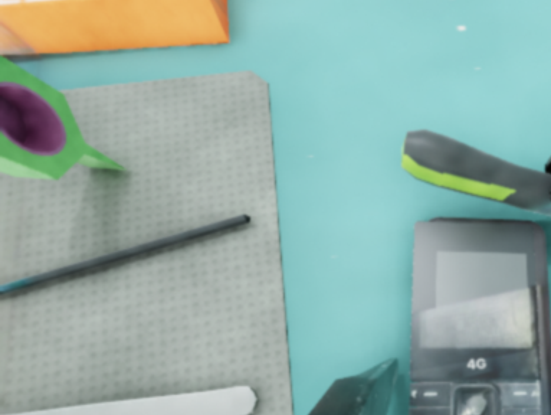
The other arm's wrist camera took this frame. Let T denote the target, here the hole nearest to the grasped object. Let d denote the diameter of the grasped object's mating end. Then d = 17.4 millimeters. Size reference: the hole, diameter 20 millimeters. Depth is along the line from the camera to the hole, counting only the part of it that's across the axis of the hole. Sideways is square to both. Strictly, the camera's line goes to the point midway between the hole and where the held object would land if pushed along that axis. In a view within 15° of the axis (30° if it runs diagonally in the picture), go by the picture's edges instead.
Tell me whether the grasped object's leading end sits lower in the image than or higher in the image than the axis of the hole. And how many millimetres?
0.2 mm higher

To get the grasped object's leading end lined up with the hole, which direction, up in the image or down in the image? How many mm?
0.2 mm down

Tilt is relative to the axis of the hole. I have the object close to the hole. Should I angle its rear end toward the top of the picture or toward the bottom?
Top

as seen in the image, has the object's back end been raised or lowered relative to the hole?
it's been lowered.

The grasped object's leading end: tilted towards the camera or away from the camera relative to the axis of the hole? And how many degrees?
9° towards

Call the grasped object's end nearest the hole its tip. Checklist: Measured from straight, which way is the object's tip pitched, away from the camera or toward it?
The tip is pitched 9° toward the camera.

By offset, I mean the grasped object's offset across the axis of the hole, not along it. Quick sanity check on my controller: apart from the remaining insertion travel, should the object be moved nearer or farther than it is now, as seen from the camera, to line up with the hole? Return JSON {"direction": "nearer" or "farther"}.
{"direction": "nearer"}

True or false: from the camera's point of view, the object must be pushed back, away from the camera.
False
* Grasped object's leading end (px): (401, 148)
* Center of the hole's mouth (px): (29, 120)
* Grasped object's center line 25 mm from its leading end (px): (465, 169)
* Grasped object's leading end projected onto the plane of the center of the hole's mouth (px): (31, 120)
